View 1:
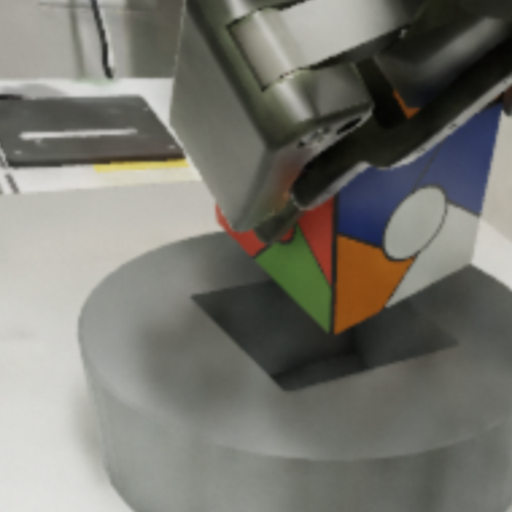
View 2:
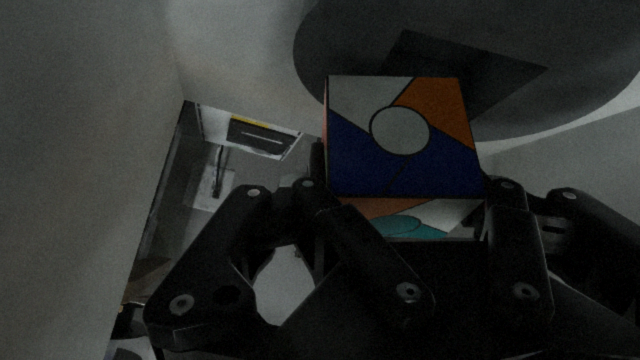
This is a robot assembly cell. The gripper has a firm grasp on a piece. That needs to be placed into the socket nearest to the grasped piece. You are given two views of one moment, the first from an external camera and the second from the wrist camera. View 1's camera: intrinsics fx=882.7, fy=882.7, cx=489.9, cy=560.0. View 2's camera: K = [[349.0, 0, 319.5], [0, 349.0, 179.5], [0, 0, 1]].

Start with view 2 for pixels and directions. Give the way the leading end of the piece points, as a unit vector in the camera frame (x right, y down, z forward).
[0.00, -0.89, 0.46]
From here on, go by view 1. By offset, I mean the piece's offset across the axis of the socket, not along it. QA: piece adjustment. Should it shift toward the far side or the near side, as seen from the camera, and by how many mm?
Near side, 28 mm
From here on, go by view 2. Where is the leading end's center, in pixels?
(380, 116)
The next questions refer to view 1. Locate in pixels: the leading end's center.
(346, 243)
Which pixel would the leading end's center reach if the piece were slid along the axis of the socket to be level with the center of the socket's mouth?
(346, 278)
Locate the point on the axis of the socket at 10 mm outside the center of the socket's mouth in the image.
(325, 289)
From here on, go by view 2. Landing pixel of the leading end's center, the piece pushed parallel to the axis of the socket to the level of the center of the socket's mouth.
(383, 95)
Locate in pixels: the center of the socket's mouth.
(440, 85)
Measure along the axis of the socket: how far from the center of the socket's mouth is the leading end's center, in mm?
12 mm
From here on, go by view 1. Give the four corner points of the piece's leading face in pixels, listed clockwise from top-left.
(215, 222), (360, 161), (473, 263), (331, 338)
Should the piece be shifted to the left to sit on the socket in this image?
Yes
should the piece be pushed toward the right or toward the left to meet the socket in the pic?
toward the left
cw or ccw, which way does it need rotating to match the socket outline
cw
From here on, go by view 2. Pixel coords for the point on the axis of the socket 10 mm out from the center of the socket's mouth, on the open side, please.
(438, 105)
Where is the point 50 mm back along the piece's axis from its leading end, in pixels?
(389, 209)
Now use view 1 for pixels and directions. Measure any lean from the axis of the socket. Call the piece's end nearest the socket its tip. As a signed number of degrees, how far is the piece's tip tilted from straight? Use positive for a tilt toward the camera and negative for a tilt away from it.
-17°
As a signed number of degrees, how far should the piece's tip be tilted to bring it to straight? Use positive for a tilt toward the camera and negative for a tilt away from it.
+17°
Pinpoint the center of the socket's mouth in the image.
(325, 320)
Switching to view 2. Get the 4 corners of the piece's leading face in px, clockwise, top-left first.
(325, 73), (459, 76), (420, 148), (320, 147)
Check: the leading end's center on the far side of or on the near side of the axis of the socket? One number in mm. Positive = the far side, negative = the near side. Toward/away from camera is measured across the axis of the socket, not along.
13
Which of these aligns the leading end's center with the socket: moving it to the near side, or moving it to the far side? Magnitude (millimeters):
Near side, 13 mm
